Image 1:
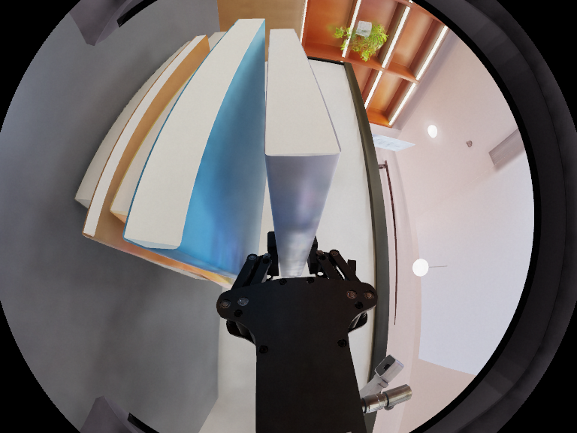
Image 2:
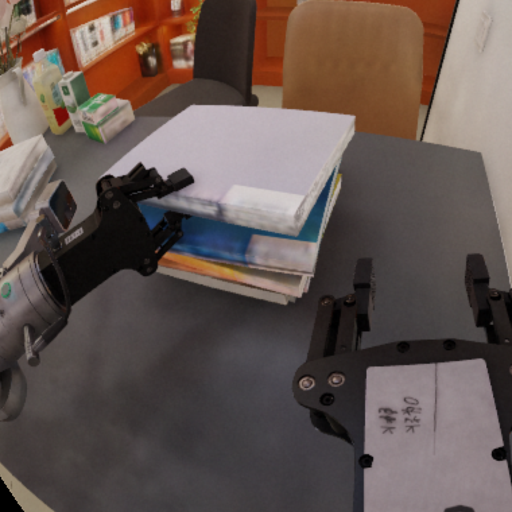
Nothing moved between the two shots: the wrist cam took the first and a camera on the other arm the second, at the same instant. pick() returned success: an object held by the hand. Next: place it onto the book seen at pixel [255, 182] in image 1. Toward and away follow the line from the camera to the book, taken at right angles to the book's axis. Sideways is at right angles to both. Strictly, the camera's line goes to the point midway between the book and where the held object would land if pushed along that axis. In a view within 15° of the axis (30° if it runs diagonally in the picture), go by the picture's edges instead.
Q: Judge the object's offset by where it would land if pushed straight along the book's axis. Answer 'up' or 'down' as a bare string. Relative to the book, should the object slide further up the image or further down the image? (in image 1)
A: down

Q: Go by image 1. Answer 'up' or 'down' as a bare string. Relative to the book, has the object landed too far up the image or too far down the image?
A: up

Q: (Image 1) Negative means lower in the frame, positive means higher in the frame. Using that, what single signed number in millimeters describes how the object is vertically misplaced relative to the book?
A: +9.1 mm

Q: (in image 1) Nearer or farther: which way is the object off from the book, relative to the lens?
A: Farther

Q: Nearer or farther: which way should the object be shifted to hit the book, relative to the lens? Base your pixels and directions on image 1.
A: Nearer

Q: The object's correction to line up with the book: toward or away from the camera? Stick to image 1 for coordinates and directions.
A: Toward

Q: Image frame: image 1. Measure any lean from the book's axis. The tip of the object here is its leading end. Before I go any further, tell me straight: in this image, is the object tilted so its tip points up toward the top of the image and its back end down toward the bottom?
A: No

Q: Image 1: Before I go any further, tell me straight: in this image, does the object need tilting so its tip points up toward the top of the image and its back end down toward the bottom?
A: Yes
